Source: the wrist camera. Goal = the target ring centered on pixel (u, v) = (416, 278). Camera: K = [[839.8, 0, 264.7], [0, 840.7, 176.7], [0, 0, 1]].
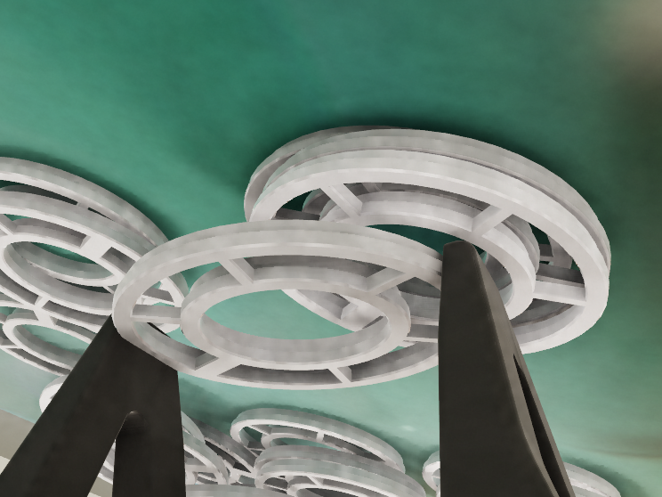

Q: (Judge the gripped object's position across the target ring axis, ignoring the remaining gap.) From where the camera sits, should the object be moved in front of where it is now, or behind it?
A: in front
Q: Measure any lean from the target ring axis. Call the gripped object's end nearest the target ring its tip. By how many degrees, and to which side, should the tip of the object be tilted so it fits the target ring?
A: 14° to the right
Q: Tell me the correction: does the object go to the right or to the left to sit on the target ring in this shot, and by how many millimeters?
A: To the right, 16.7 millimeters
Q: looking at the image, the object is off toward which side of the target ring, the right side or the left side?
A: the left side
